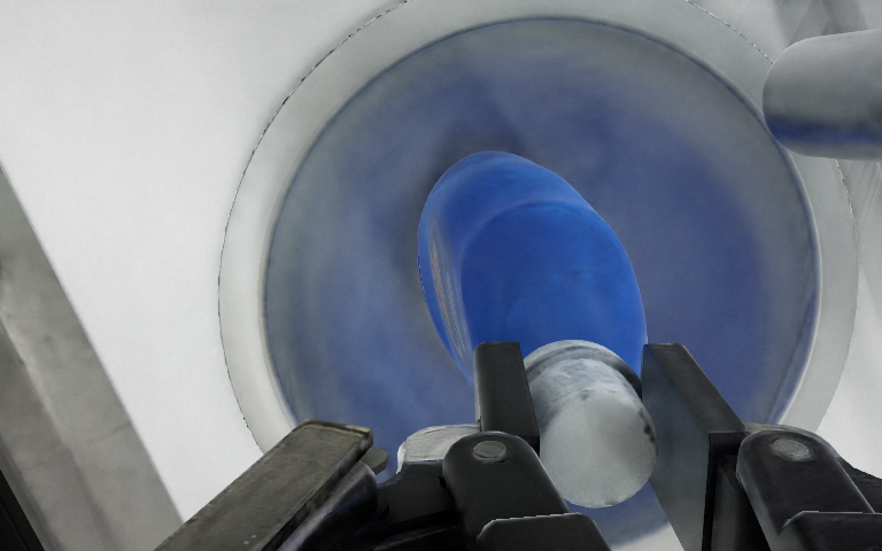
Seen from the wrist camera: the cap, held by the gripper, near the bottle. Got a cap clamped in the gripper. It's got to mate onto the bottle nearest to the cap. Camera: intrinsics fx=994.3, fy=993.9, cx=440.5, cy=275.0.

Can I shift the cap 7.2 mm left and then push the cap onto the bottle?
Not yet. That move goes the wrong way. Swing the cap's rear end 3° down in the image, pivoting on its leading end. Shift the cap 7.2 mm right. Then guide it straight on.

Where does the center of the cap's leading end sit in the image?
(570, 408)

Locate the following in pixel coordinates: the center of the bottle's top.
(576, 363)

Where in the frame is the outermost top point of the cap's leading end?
(571, 338)

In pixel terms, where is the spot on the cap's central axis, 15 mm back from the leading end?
(586, 432)

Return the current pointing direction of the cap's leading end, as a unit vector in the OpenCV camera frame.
[-0.05, -0.13, 0.99]

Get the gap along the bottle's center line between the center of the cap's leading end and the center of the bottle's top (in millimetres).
28.2

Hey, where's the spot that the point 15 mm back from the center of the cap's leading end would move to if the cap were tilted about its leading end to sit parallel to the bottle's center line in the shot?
(589, 437)

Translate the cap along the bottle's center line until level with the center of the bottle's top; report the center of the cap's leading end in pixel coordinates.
(542, 366)
